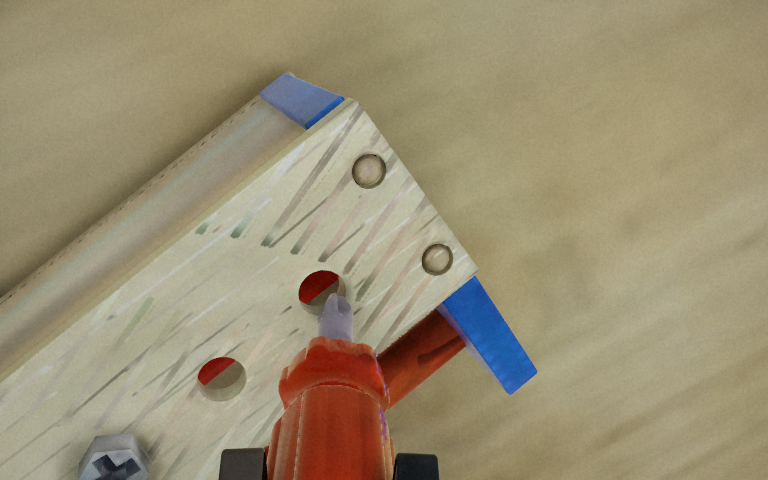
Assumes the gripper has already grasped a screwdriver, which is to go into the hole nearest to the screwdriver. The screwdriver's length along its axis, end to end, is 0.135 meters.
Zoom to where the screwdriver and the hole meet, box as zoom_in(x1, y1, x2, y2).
zoom_in(280, 240, 390, 350)
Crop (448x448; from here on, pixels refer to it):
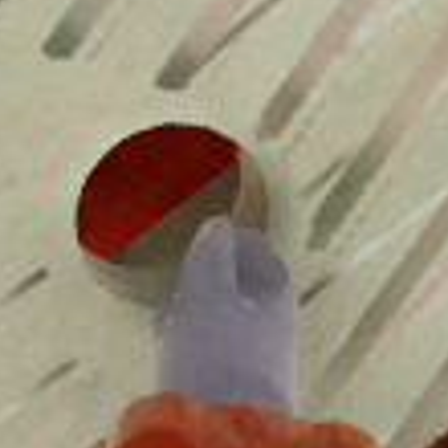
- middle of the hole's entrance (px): (172, 216)
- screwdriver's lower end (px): (226, 245)
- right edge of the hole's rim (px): (266, 207)
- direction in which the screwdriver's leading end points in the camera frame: [-0.05, -0.28, 0.96]
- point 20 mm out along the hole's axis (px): (233, 307)
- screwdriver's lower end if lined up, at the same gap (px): (197, 254)
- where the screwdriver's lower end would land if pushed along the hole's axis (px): (200, 207)

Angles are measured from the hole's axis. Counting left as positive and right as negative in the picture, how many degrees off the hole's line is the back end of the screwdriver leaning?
13°

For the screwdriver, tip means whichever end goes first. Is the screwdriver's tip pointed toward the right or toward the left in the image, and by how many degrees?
Toward the right, 13°

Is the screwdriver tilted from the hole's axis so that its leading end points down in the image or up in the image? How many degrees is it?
1° up
